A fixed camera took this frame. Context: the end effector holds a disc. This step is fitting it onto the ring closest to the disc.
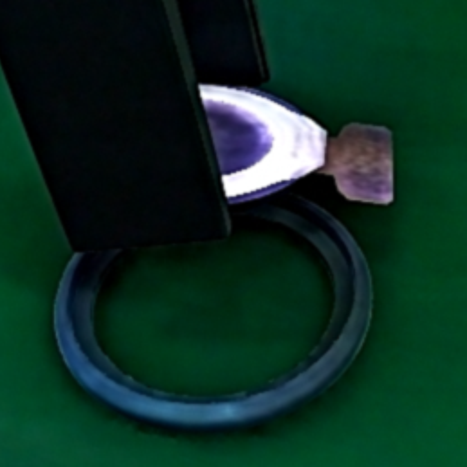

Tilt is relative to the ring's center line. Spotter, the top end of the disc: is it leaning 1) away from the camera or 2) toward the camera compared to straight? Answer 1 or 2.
1
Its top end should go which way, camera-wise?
Toward the camera.
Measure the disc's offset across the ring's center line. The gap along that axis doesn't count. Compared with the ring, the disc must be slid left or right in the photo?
Left
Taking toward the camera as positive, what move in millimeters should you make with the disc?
22 mm
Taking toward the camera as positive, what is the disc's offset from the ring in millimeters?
-22 mm
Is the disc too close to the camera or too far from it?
Too far
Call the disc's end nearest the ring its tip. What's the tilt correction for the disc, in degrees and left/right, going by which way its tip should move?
8° right
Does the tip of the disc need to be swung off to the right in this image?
Yes.
